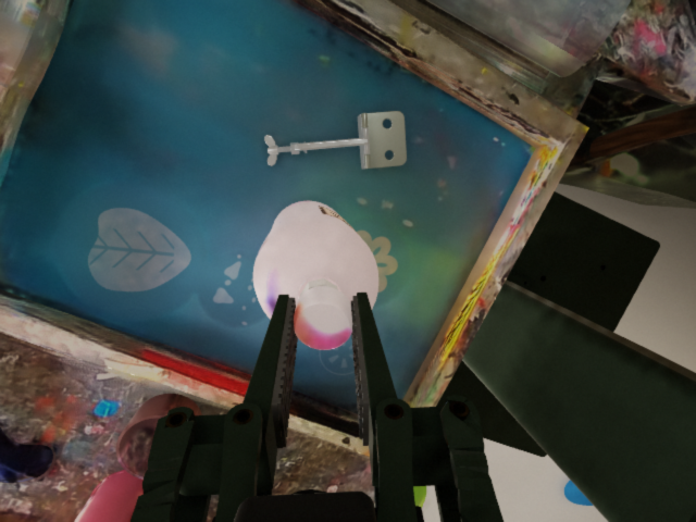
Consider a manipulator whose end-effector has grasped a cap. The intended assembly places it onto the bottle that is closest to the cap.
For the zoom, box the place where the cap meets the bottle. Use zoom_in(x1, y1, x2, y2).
zoom_in(250, 260, 360, 370)
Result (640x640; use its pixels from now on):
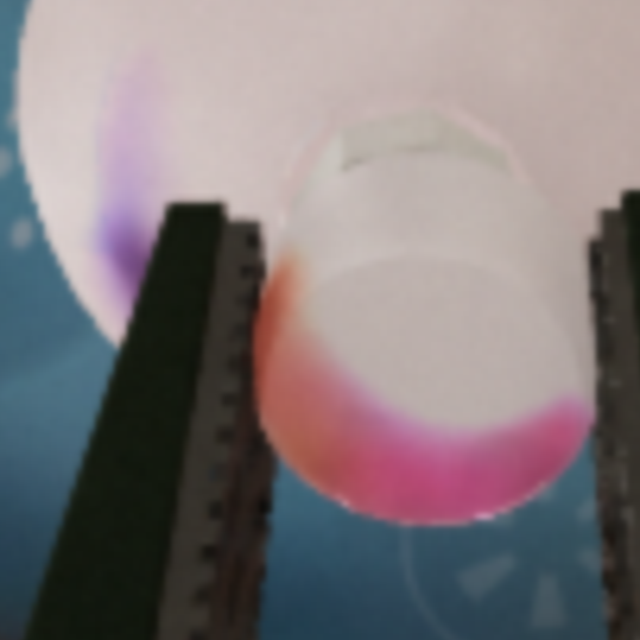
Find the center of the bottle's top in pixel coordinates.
(417, 258)
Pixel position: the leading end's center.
(430, 297)
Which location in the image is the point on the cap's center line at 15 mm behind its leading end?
(426, 385)
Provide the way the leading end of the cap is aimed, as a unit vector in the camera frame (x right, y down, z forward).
[-0.04, -0.34, 0.94]
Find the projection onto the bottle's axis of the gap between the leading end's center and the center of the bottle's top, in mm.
17.4 mm
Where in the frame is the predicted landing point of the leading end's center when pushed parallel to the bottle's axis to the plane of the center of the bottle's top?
(416, 236)
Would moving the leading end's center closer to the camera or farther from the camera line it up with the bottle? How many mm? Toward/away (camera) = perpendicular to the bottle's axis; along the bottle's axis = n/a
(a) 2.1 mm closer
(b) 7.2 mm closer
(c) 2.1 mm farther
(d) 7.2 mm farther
c
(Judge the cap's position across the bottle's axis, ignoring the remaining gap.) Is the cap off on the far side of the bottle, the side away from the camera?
No
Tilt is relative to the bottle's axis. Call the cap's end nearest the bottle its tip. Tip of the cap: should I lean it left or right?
Left.
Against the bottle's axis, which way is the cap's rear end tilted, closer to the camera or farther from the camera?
farther
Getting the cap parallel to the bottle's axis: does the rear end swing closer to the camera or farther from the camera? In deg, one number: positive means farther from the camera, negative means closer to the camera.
-7
